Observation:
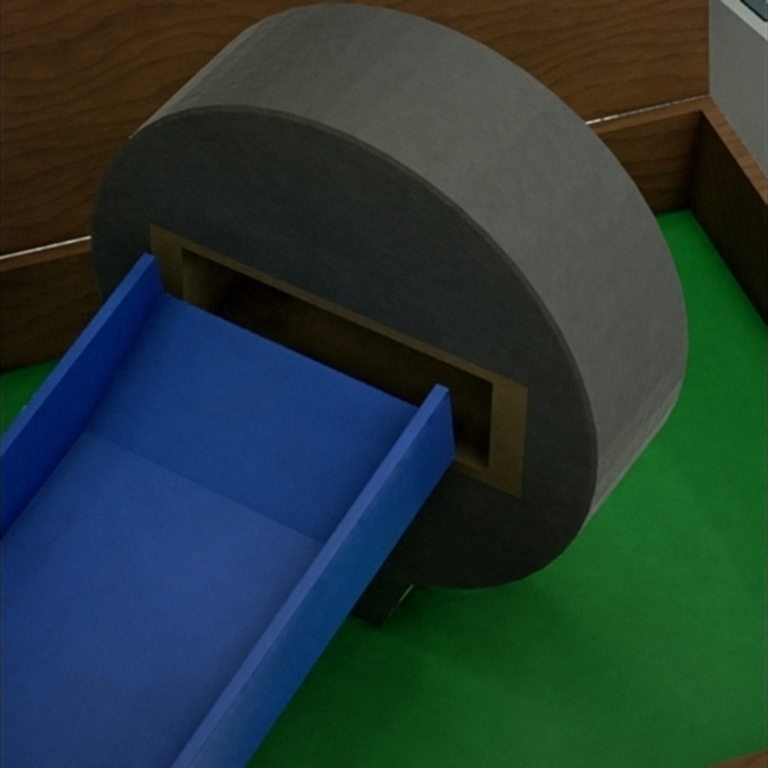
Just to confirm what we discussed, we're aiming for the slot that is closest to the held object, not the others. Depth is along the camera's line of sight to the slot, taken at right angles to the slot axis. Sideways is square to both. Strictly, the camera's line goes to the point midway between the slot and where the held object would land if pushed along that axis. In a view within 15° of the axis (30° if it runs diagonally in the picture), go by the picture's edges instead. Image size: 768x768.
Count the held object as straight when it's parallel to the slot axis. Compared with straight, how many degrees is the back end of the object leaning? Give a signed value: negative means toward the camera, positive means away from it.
+10°

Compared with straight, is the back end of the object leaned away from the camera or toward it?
Away from the camera

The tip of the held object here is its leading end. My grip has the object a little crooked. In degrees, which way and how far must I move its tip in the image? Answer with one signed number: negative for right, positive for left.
-6°

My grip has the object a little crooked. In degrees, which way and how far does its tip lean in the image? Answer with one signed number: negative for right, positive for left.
6°

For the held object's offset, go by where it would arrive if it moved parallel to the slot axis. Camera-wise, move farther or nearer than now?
Farther

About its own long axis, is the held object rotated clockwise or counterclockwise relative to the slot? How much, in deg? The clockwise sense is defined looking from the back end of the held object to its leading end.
Clockwise, 1°
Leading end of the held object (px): (299, 353)
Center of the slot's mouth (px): (333, 359)
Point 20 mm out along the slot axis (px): (284, 414)
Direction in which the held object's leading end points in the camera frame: [0.51, -0.73, 0.45]
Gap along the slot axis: 6.5 mm
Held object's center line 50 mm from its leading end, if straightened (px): (170, 493)
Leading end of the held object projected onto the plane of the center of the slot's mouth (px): (315, 335)
